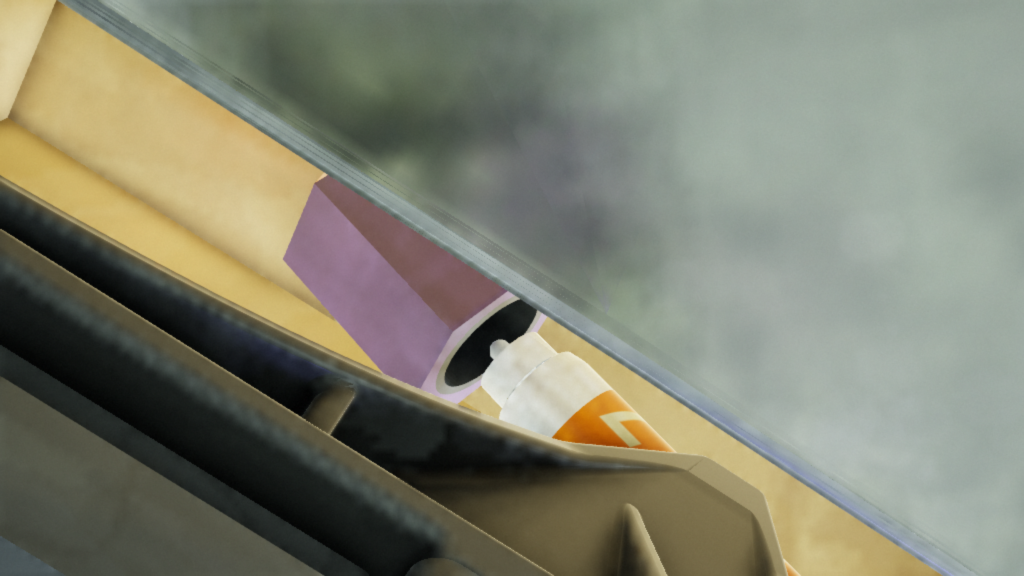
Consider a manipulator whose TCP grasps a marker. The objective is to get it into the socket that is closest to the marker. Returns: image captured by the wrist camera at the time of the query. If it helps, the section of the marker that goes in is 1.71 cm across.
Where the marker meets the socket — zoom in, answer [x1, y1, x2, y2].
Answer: [330, 260, 590, 520]
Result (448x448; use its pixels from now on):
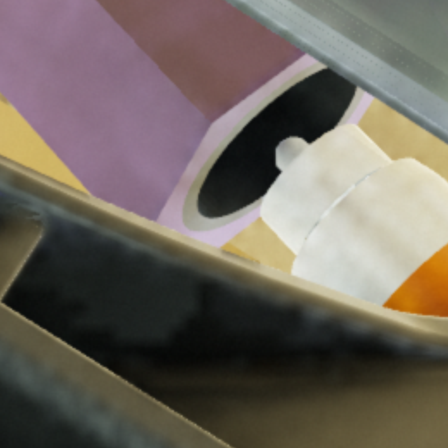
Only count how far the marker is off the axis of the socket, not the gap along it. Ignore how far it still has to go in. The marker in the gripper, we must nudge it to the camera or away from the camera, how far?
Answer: Away from the camera, 5.2 mm.
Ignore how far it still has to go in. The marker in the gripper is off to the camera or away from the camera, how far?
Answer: To the camera, 5.2 mm.
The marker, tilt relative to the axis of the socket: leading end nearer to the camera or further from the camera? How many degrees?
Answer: Further, 0.3°
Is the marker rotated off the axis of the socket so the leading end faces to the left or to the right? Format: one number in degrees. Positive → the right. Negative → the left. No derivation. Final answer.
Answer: -0.7
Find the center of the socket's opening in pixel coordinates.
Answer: (279, 142)
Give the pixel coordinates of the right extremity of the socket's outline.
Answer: (356, 69)
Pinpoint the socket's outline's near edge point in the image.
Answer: (254, 116)
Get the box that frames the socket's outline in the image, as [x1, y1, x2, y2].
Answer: [197, 64, 358, 218]
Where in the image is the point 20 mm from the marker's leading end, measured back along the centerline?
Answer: (425, 291)
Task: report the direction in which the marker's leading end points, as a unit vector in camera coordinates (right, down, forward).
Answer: [-0.67, -0.66, 0.34]
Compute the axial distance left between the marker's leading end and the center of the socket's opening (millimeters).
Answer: 2.0 mm
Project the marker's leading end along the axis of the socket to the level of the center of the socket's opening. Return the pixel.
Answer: (267, 128)
